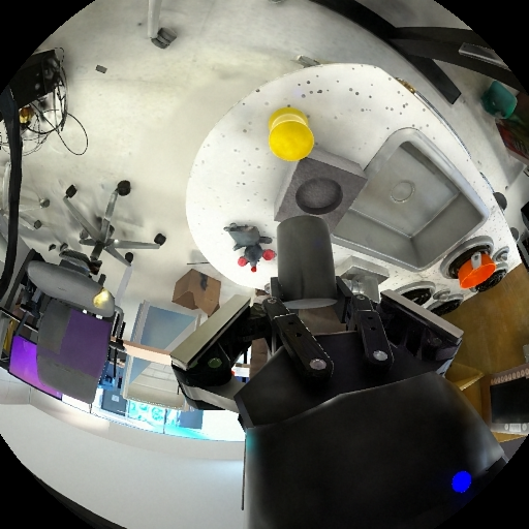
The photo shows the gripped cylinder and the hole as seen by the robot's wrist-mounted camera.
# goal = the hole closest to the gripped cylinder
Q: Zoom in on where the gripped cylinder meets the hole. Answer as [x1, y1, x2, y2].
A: [210, 150, 400, 340]
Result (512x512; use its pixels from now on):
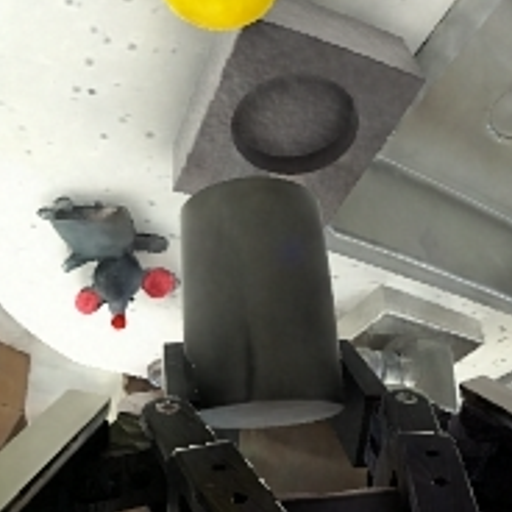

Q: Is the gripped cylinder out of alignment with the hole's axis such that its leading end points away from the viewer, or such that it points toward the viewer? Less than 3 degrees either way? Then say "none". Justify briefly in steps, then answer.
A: If it were straight, the gripped cylinder would be seen about 46° from end-on
It's seen about 61° from end-on
Its rear end leans 61 - 46 = 15° away from the viewer, so its leading end points toward the viewer
Final answer: toward
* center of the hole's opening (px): [295, 127]
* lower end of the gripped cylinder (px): [249, 213]
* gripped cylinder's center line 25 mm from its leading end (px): [257, 289]
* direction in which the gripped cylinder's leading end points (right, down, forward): [-0.01, -0.94, 0.35]
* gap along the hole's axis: 39.8 mm
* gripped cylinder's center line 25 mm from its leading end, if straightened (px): [255, 278]
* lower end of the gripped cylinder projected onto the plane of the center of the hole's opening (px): [241, 132]
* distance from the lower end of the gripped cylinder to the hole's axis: 19.4 mm
